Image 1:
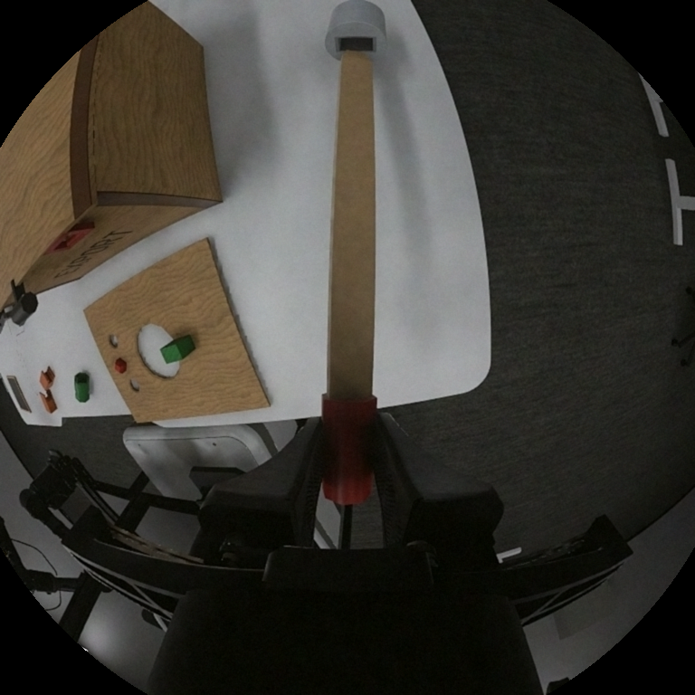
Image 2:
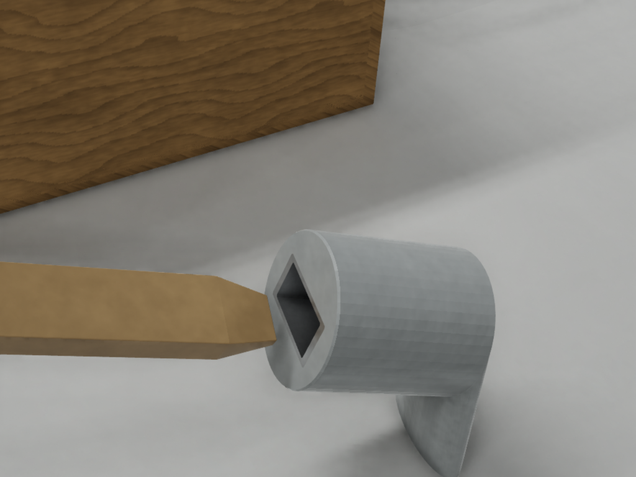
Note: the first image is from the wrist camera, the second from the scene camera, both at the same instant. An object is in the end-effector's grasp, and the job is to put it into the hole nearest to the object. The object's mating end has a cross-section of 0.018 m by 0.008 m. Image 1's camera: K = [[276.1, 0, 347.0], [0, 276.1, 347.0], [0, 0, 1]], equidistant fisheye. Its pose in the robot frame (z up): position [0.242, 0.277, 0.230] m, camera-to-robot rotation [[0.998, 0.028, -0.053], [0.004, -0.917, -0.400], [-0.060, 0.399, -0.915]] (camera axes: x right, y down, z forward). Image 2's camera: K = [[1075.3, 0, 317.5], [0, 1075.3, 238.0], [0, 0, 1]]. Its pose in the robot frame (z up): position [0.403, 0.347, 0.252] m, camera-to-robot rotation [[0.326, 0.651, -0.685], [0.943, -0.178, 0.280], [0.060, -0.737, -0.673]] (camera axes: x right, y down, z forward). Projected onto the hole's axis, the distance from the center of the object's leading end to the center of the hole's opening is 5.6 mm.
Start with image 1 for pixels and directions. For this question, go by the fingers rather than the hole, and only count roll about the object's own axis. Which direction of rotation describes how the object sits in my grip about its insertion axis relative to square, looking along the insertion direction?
Clockwise
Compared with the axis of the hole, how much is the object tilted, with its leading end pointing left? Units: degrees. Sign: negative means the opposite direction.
1
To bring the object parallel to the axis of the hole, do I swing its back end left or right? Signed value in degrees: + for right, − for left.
-1
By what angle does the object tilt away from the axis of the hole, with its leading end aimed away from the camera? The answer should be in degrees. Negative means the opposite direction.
0
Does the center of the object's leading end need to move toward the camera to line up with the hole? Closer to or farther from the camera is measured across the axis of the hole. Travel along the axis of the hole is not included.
Yes
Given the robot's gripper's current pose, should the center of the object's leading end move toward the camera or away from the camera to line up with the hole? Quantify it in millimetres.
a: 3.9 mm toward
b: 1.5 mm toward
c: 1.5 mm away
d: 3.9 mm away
a
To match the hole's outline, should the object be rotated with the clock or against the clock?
against
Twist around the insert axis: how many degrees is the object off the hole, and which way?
16°, clockwise
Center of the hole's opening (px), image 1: [355, 44]
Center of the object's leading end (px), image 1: [355, 52]
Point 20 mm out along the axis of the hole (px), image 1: [354, 58]
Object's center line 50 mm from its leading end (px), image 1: [355, 97]
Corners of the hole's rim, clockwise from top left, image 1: [337, 38], [373, 38], [373, 50], [339, 50]
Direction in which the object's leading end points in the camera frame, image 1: [0.02, -1.00, -0.07]
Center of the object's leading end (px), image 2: [270, 319]
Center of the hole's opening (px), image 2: [297, 309]
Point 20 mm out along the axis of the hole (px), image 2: [220, 303]
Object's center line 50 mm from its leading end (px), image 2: [62, 310]
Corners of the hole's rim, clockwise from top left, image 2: [293, 261], [320, 324], [301, 358], [276, 295]
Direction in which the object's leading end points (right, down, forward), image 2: [0.87, 0.08, 0.49]
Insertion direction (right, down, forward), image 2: [0.87, 0.10, 0.48]
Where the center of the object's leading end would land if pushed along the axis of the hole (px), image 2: [291, 321]
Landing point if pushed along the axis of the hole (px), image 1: [356, 48]
